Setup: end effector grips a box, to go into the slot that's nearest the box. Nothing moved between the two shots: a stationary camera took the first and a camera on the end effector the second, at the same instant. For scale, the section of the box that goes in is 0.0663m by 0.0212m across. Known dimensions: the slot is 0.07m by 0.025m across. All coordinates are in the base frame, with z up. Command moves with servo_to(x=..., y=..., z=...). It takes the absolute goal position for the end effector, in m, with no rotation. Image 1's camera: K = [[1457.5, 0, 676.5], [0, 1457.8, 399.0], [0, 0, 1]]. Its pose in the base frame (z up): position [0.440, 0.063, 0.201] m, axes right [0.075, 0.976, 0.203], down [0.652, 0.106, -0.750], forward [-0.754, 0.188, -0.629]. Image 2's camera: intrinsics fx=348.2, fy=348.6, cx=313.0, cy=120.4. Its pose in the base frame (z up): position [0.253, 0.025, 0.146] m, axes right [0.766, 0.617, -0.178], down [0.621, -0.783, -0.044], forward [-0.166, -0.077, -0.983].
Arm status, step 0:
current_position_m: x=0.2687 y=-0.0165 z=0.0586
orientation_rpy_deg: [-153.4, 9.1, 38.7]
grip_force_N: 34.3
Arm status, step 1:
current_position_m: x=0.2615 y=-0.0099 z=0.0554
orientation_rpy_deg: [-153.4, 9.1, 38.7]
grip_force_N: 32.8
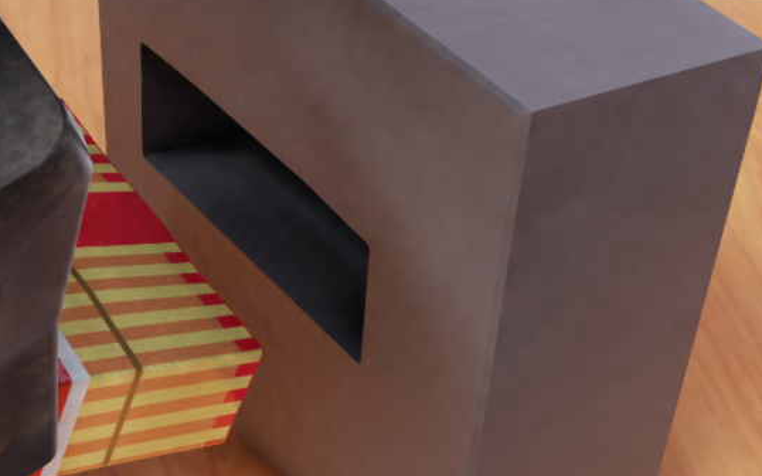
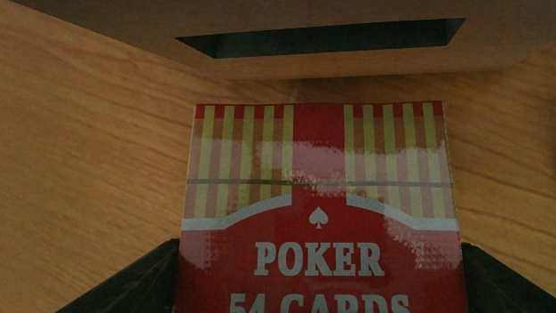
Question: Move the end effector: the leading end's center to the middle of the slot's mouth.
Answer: servo_to(x=0.2509, y=0.0050, z=0.0645)
